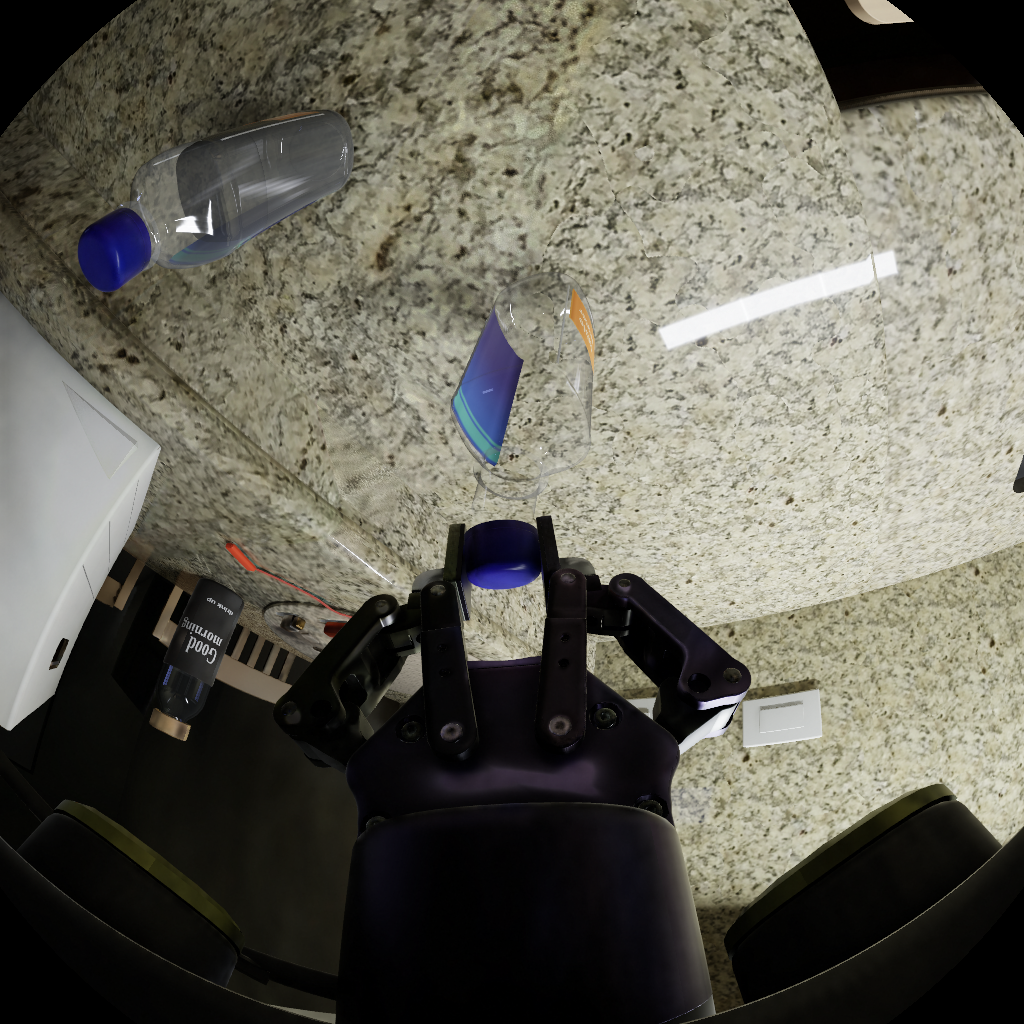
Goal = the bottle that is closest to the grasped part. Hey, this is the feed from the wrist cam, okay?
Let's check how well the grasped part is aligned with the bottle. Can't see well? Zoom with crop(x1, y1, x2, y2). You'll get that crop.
crop(400, 430, 600, 630)
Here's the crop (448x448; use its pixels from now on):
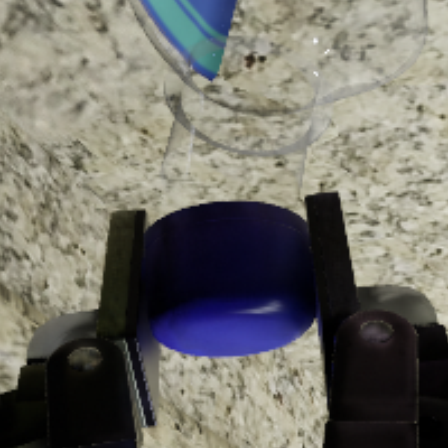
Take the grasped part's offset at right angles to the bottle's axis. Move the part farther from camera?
No
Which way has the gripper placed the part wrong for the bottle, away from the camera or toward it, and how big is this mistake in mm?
Away from the camera, 9 mm.
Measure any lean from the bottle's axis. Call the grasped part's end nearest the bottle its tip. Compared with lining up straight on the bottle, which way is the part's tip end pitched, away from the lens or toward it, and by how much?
Toward the lens, 7.4°
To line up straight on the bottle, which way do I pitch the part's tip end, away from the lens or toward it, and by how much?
Away from the lens, 7.4°
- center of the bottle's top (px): (246, 108)
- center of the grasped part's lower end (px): (225, 236)
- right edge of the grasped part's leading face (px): (307, 234)
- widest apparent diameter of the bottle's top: 158 px
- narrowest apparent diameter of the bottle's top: 102 px
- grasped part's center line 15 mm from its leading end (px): (231, 313)
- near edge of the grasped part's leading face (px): (236, 198)
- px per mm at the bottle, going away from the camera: 3.4
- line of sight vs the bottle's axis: 49.6 deg
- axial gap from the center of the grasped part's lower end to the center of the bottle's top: 24 mm
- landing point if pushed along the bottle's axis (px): (246, 138)
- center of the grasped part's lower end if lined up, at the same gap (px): (224, 208)
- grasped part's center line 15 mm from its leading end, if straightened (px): (210, 307)
